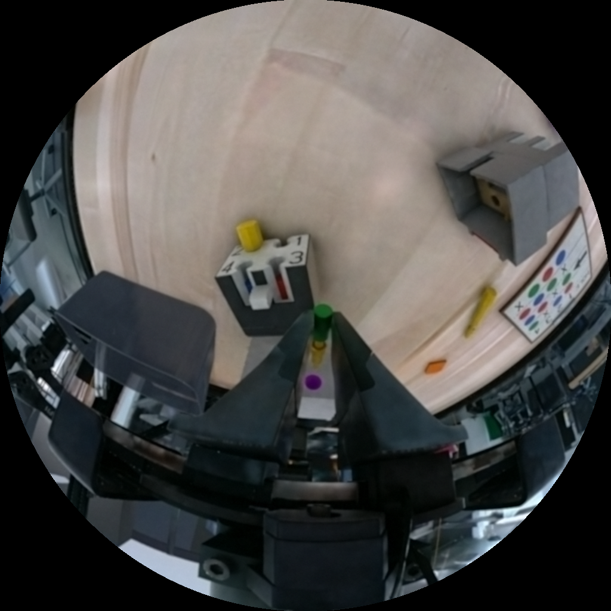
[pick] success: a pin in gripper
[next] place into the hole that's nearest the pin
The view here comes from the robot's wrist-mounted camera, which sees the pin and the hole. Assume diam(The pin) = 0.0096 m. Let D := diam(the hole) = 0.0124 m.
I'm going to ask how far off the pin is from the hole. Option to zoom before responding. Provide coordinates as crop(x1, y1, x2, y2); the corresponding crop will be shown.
crop(250, 320, 350, 420)
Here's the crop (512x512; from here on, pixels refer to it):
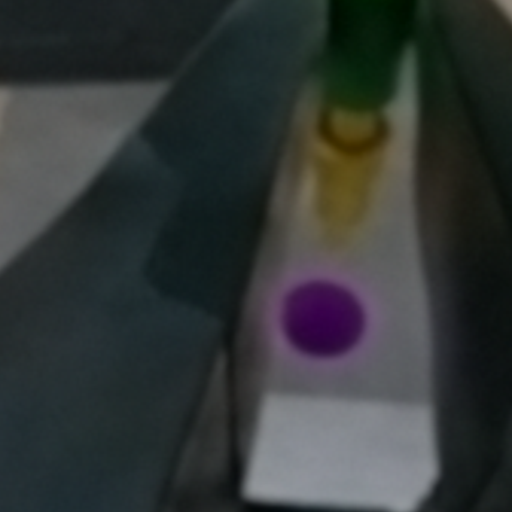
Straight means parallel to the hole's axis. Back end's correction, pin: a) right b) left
a
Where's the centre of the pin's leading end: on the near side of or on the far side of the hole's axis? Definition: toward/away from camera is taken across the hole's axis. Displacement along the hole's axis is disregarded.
near side
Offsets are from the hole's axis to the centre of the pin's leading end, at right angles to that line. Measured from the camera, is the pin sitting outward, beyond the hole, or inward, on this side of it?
Inward
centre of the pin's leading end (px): (335, 249)
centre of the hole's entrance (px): (322, 318)
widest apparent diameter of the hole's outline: 80 px
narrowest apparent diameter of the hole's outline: 71 px
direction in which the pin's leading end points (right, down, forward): [-0.03, 0.73, 0.68]
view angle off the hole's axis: 26 degrees
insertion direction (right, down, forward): [-0.09, 0.71, 0.69]
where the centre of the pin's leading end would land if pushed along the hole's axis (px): (313, 328)
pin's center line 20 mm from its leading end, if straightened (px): (357, 168)
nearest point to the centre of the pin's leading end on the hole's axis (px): (345, 238)
